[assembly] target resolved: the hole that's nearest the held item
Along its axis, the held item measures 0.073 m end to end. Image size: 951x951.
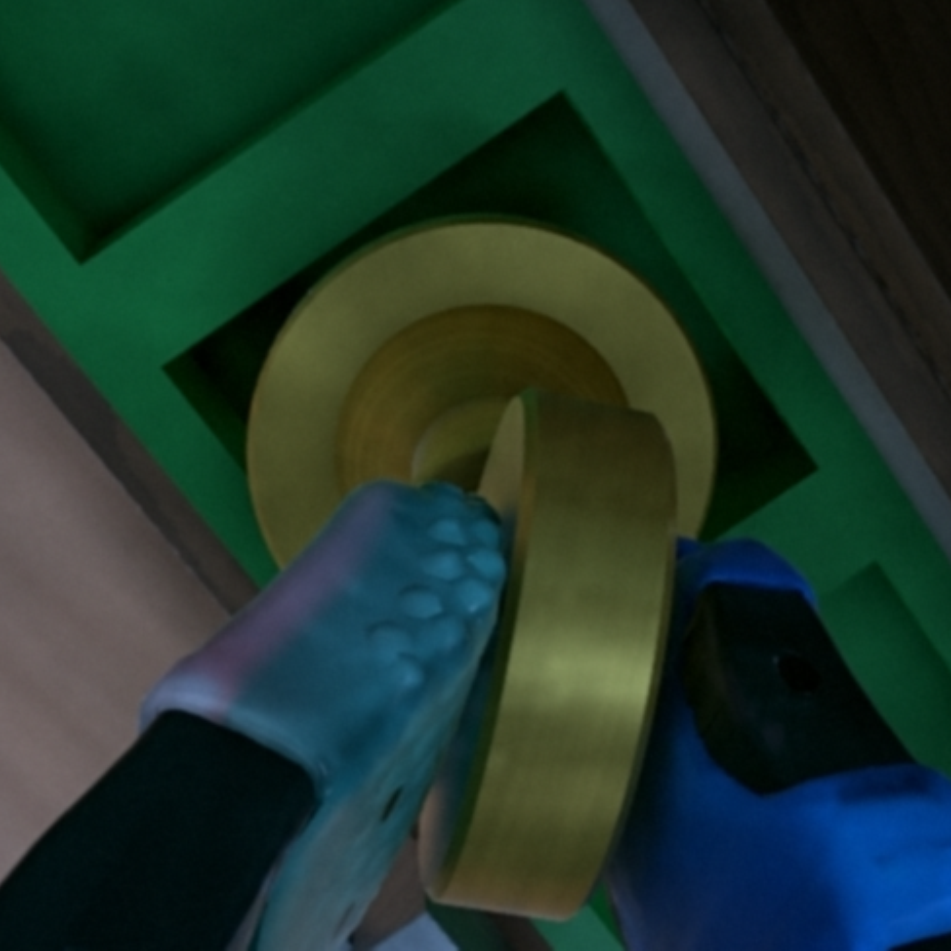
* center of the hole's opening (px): (501, 419)
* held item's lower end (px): (483, 440)
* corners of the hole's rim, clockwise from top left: (157, 366), (565, 83), (822, 468), (443, 726)
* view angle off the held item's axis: 12°
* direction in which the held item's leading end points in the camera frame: [-0.13, -0.17, 0.98]
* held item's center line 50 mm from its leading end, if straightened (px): (535, 681)
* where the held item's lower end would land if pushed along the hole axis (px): (479, 425)
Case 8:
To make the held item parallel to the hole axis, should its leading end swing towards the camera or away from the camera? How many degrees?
towards, 6°
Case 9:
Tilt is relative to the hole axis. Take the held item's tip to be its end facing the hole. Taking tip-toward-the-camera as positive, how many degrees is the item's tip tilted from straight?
-6 degrees
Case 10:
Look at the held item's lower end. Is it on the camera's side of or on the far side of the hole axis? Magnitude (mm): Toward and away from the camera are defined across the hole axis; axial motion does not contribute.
0.0 mm
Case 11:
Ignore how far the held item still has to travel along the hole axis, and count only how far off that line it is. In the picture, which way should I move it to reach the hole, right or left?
right
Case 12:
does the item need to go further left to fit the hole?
no
